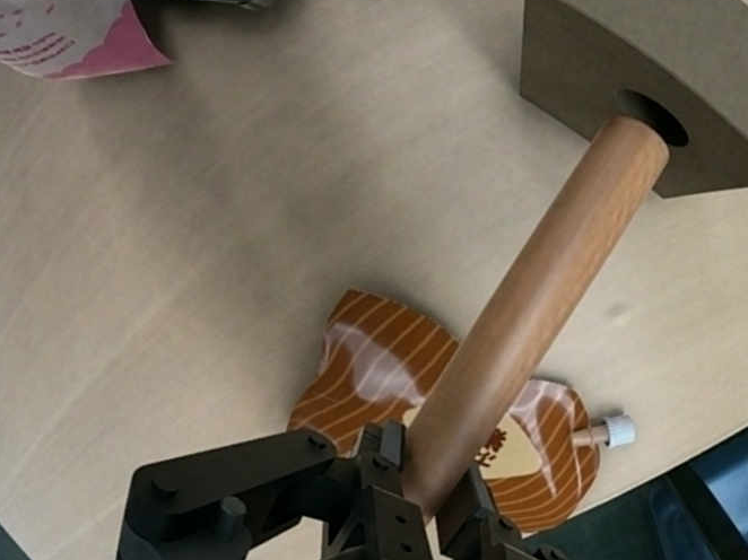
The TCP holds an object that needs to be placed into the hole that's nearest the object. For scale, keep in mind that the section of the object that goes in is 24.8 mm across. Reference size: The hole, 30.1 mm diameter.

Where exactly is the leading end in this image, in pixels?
(639, 137)
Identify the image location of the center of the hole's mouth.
(650, 118)
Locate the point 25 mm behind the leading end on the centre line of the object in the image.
(604, 192)
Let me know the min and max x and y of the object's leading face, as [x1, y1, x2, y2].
[607, 113, 670, 160]
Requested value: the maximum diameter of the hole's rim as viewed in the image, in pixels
90 px
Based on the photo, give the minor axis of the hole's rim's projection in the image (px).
31 px
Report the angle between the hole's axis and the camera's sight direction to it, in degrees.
68 degrees
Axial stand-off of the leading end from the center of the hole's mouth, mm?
8.0 mm
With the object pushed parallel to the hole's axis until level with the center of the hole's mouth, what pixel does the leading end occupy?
(650, 120)
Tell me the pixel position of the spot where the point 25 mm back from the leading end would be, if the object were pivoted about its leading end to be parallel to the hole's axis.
(599, 192)
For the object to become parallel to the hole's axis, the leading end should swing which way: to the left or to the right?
Right
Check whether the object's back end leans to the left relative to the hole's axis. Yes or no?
No
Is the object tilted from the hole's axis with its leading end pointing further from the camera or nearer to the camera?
Further
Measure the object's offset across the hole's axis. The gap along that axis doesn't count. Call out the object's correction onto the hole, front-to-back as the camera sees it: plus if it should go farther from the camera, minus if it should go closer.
-1.7 mm
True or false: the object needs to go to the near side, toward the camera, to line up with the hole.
True
